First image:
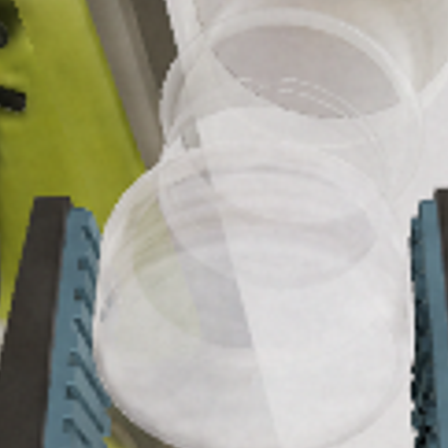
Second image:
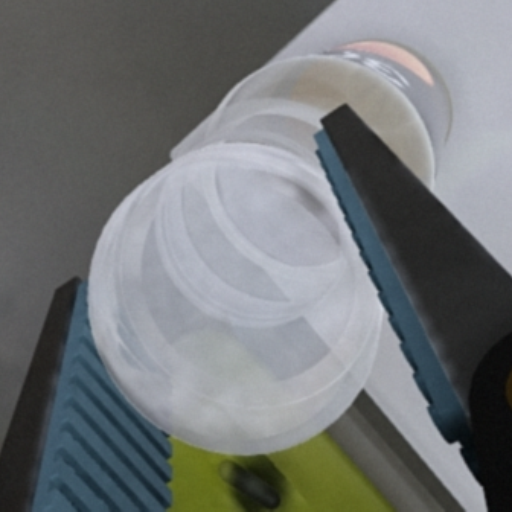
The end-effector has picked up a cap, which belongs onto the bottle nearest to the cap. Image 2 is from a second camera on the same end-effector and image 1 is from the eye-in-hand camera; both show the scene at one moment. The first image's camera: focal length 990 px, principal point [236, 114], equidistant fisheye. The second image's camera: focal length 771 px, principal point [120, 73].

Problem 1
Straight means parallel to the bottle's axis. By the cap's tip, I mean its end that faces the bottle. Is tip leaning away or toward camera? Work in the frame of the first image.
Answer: away

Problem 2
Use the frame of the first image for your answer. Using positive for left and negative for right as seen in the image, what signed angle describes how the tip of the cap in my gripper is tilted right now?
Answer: 10°

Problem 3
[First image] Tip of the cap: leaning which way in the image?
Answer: Left

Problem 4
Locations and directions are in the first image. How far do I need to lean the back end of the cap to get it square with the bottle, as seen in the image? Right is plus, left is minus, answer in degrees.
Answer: -10°

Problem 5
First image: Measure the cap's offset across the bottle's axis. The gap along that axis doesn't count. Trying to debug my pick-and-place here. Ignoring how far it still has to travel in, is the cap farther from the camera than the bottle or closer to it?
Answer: Farther

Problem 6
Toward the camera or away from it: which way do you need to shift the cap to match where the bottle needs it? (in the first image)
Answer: Toward

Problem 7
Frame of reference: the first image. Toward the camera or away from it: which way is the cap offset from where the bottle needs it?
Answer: Away
